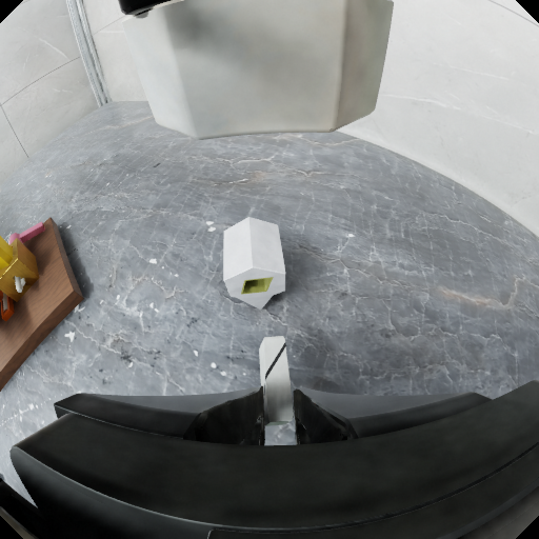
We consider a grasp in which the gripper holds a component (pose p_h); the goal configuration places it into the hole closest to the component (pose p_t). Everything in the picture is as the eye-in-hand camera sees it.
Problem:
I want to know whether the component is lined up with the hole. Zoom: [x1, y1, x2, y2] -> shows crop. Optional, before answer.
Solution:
[180, 260, 370, 450]
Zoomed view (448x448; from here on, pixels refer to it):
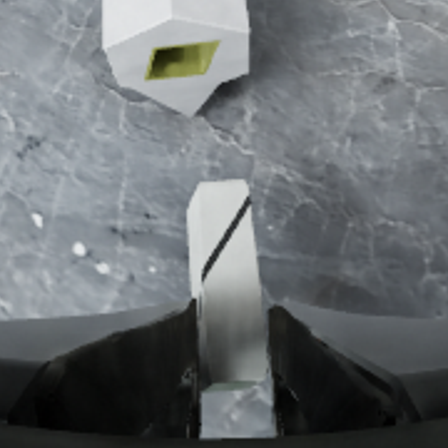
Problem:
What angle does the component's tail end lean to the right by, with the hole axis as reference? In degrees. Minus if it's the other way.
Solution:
-2
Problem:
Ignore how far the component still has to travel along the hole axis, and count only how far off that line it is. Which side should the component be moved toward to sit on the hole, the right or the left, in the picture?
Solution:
left
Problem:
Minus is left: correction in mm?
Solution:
-5 mm
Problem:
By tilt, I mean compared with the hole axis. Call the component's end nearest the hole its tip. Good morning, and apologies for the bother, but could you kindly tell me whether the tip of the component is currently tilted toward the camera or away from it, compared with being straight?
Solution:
Away
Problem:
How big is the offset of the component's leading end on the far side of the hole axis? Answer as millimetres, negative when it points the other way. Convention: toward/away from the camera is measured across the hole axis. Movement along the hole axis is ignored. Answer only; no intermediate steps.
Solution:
4
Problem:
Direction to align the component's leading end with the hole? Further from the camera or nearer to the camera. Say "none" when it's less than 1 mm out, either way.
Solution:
Nearer
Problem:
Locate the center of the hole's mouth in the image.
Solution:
(180, 61)
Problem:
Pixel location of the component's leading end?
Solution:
(216, 191)
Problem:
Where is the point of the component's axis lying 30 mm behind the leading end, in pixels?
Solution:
(228, 333)
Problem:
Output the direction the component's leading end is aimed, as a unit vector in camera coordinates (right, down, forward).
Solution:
[-0.07, -0.69, 0.72]
